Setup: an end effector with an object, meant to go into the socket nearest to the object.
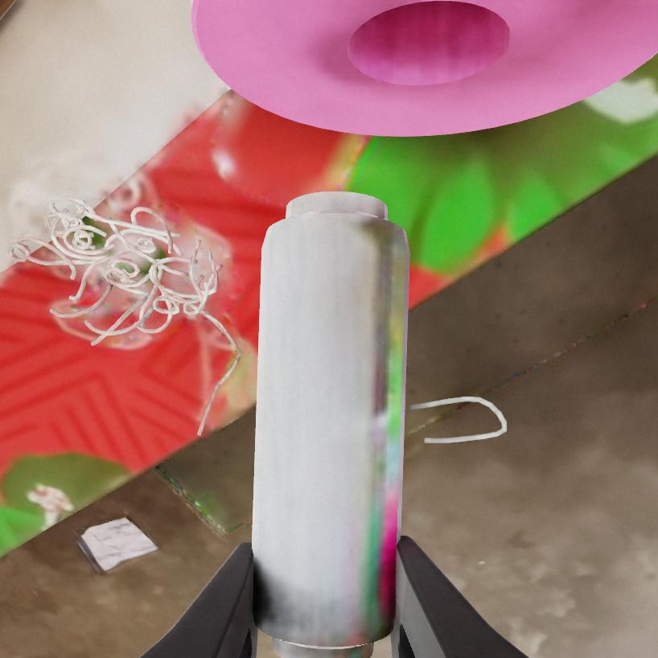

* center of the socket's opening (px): (427, 48)
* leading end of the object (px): (336, 209)
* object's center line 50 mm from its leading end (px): (327, 494)
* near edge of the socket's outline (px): (434, 0)
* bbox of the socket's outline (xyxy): [347, 0, 511, 85]
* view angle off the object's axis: 72°
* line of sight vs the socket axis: 63°
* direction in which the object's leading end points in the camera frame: [0.03, -1.00, 0.01]
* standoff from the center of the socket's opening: 28 mm
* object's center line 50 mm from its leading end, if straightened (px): (329, 492)
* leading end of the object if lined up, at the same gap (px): (421, 212)
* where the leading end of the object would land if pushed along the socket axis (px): (341, 43)
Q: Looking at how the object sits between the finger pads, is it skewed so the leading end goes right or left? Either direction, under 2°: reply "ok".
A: ok
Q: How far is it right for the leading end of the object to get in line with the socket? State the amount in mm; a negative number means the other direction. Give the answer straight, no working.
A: 15
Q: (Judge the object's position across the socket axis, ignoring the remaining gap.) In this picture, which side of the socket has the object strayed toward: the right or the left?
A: It has strayed toward the left.
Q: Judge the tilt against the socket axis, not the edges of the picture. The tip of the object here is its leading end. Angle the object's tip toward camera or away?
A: toward
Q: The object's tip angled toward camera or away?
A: away
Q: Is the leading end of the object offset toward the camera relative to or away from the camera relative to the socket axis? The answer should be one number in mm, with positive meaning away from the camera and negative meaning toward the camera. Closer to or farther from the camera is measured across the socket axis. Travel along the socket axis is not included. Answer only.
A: -3
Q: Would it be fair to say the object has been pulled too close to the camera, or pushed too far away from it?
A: pulled
